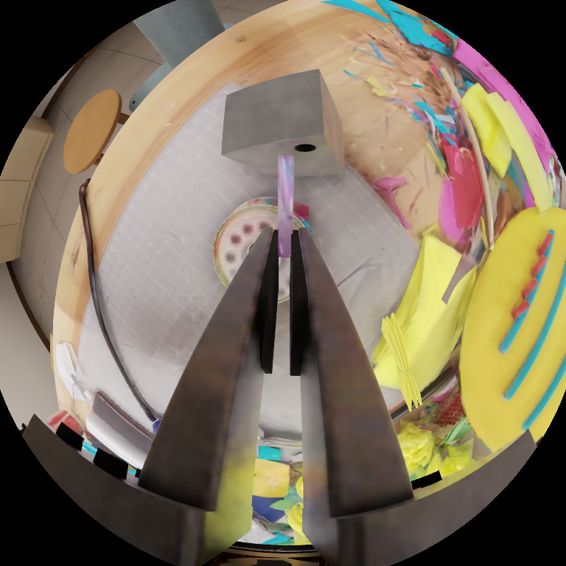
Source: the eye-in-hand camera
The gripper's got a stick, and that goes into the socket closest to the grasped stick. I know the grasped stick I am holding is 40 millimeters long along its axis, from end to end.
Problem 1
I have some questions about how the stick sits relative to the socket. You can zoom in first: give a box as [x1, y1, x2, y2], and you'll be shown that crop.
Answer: [220, 120, 340, 240]
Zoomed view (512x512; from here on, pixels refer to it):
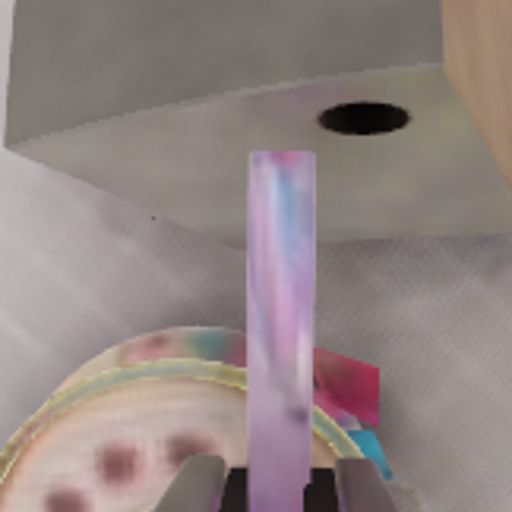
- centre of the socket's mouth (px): (364, 119)
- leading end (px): (282, 152)
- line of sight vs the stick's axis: 83°
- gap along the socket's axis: 4.4 mm
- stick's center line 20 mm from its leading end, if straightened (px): (282, 368)
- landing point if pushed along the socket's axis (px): (282, 108)
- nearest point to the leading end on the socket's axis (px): (364, 162)
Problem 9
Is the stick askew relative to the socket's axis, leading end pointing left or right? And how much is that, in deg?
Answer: 1° right
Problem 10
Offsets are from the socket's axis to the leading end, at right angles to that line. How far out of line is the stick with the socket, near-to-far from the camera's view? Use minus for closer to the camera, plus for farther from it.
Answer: -2.6 mm
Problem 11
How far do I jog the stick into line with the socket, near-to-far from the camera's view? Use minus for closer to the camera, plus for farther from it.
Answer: +2.6 mm
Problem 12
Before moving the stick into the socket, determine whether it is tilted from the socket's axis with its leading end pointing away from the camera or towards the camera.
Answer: towards
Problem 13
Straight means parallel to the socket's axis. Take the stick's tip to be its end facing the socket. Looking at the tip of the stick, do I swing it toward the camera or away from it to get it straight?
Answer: Away
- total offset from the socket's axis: 7.7 mm
